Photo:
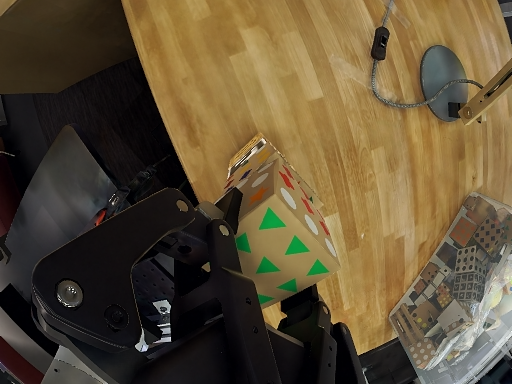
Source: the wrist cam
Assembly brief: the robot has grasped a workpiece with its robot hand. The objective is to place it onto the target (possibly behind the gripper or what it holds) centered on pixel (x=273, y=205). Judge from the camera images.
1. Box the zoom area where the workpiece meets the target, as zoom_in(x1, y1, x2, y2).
zoom_in(200, 80, 410, 290)
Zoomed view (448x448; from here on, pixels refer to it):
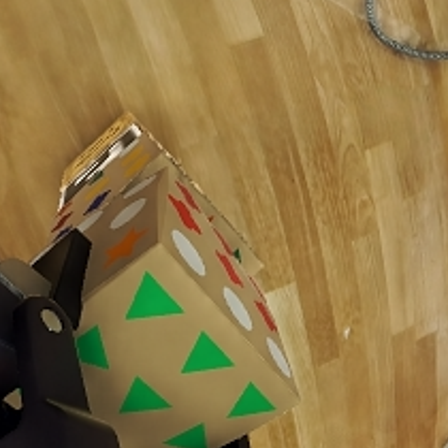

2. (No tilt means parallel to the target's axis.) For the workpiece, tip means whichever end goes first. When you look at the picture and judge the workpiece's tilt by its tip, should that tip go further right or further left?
The tip should go further left.

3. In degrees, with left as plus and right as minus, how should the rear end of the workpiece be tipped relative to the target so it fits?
-8.3°

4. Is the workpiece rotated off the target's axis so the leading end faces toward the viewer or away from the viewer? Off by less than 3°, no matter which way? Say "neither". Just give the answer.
Toward

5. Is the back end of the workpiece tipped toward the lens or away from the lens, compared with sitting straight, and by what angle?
Away from the lens, 4.4°

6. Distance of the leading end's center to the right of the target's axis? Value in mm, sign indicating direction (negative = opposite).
-4.3

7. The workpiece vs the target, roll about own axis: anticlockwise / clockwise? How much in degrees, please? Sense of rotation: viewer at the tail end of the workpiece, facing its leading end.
Clockwise, 5.4°

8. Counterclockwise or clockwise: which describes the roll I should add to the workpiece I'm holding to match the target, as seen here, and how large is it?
Counterclockwise, 5.4°.
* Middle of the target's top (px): (156, 267)
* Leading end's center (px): (146, 278)
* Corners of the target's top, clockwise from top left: (38, 266), (162, 150), (267, 266), (150, 365)
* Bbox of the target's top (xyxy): [38, 150, 267, 365]
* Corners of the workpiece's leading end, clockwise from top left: (26, 260), (165, 161), (262, 293), (131, 369)
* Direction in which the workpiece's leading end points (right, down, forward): [0.06, -0.43, 0.90]
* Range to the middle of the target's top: 16.9 cm
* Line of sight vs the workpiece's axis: 30.2°
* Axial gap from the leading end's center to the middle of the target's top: 7.6 mm
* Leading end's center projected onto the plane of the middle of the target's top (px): (144, 269)
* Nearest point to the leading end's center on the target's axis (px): (159, 275)
